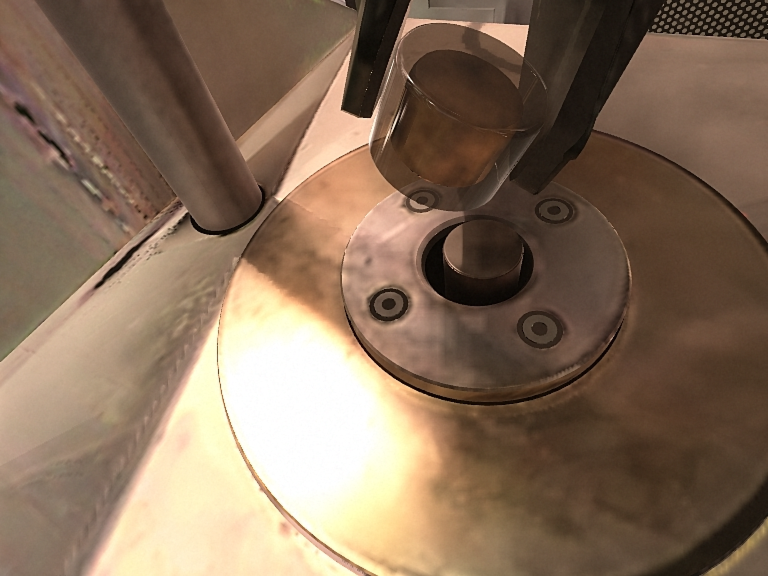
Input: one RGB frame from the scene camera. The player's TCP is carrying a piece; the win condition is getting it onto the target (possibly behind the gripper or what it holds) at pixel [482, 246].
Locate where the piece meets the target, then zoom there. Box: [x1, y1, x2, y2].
[300, 20, 680, 400]
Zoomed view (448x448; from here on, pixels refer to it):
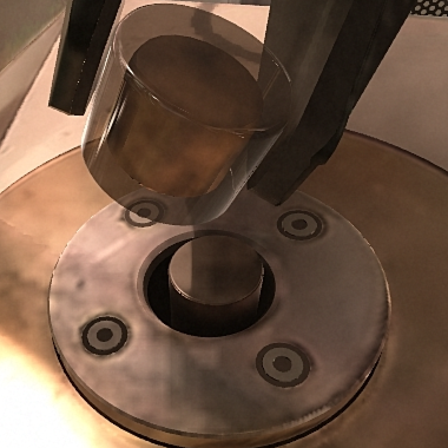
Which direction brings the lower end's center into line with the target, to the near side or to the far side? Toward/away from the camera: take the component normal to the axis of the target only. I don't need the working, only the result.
far side
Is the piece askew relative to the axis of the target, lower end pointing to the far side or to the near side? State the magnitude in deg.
4° to the far side
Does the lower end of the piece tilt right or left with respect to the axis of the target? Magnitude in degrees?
25° left
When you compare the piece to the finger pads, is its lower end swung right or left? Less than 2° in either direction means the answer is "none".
none
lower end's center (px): [159, 163]
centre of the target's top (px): [215, 267]
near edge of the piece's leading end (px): [154, 224]
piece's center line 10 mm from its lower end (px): [186, 108]
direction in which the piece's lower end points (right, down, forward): [-0.26, 0.47, 0.84]
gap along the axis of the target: 28 mm
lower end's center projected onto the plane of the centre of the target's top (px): [167, 281]
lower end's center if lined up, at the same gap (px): [221, 144]
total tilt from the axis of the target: 25°
